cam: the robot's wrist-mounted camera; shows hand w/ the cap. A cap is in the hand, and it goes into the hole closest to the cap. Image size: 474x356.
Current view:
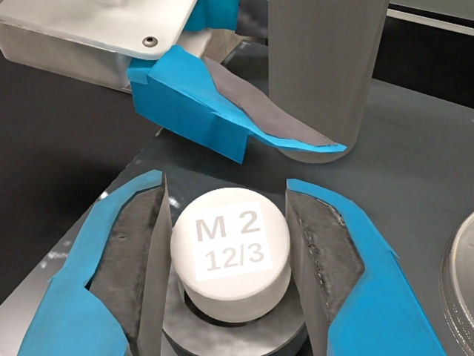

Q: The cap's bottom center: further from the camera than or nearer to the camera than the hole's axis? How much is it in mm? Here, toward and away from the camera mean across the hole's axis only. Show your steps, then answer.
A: Bottom at [236, 266], hole at [231, 272]
Gap along the axis ≈ 10.1 mm
Pushed straight in, it lands at [237, 277]
Its miss has a component of 5.6 px nearer to the camera
Scale that way ≈ 2.33 px/mm
Offset = 5.6 / 2.33 = 2.4 mm
Final answer: Nearer, 2.4 mm
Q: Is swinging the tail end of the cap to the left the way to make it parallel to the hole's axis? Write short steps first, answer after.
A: Bottom at [236, 266]
20 mm back along its center line: [231, 247]
If it were straight, that would be at [232, 240]
The difference has a component of 2.2 px to the left
At about 2.93 px/mm, that's 2.2 / 2.93 = 0.8 mm
Its tail end leans asin(0.8 / 20) = 2° that way, so its bottom points to the right
Final answer: No
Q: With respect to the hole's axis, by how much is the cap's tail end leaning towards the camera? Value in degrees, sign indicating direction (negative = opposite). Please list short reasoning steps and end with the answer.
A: If it were straight, the cap would be seen about 26° from end-on
It's seen about 19° from end-on
Its tail end leans 26 - 19 = 7° nearer to the camera, so its bottom points further from the camera
Final answer: 7
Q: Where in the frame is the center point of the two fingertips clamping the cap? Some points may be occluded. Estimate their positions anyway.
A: [229, 200]
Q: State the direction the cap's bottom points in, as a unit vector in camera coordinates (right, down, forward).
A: [0.08, 0.50, 0.86]
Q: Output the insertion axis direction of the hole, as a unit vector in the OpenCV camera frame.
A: [0.06, 0.60, 0.80]
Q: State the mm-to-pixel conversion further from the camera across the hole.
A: 2.3
